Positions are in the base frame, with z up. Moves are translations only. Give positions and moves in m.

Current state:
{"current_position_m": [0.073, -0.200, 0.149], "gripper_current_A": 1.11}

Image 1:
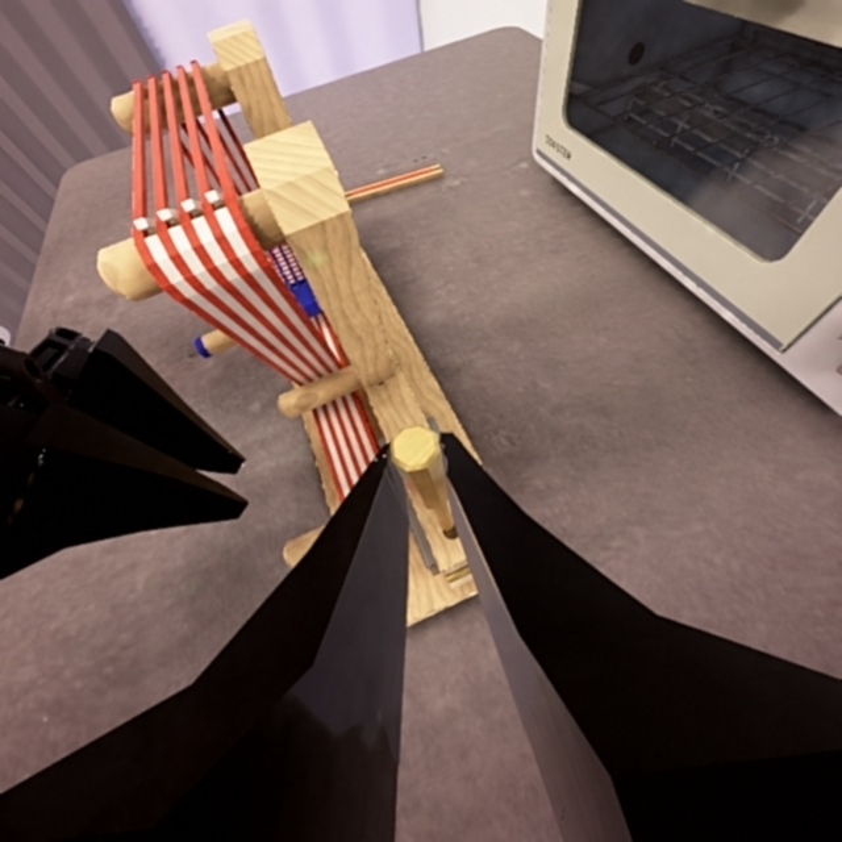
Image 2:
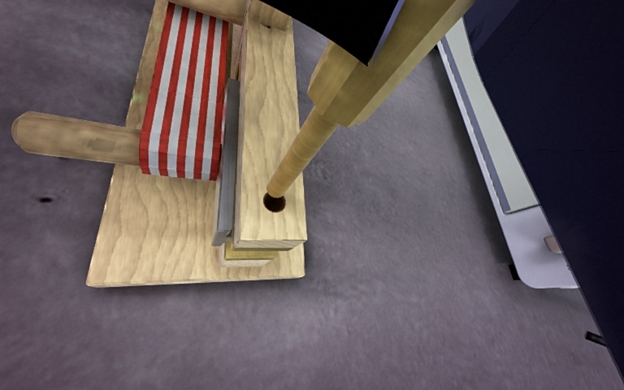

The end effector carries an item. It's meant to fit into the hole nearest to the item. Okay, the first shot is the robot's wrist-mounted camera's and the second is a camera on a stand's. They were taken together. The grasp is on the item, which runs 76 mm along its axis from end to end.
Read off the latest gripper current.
1.11 A
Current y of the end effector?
-0.200 m
